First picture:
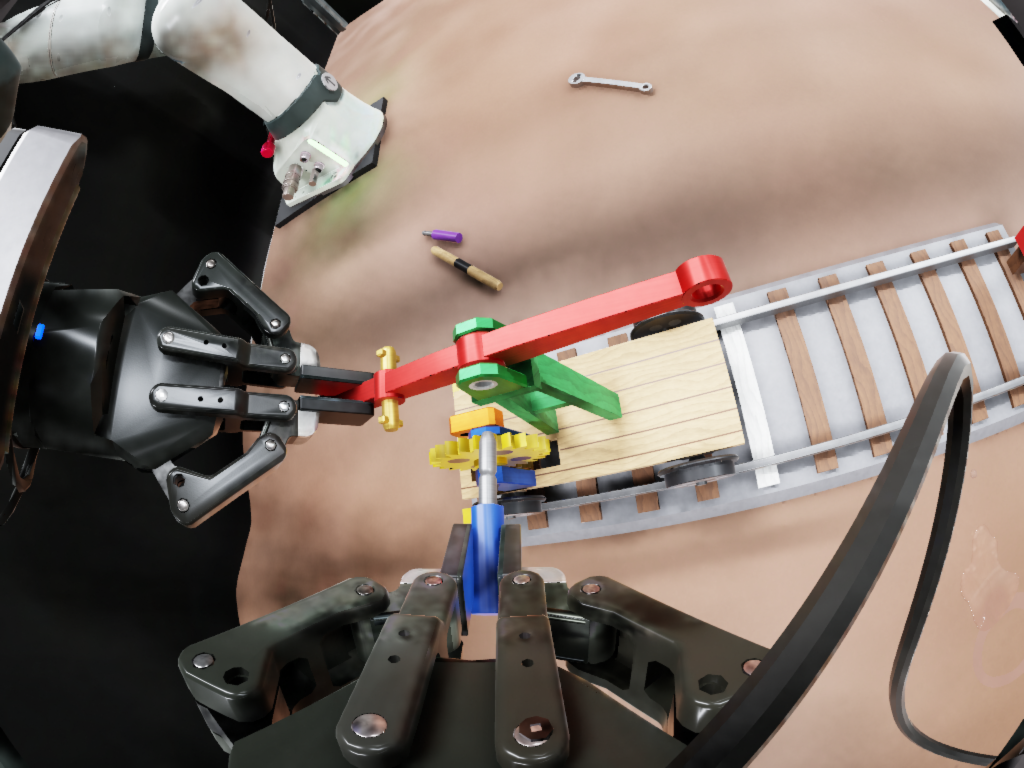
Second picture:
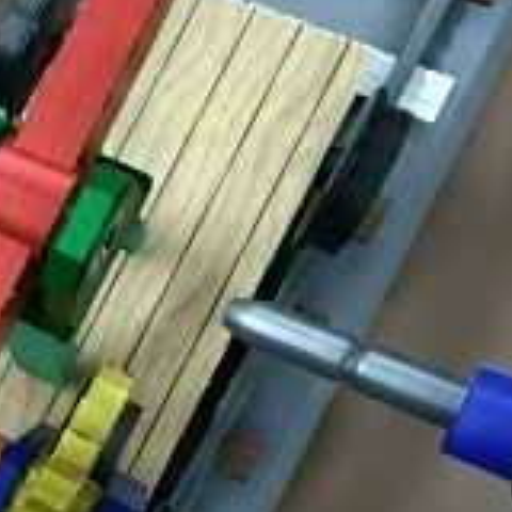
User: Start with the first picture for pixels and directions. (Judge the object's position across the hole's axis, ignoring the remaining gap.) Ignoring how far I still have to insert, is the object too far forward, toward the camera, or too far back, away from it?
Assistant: It's too far back.
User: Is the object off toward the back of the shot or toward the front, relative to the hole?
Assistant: Toward the back
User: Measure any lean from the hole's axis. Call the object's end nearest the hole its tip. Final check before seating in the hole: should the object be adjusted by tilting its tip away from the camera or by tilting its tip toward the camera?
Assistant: It should be adjusted by tilting its tip 13° toward the camera.
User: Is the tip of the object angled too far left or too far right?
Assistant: Too far right
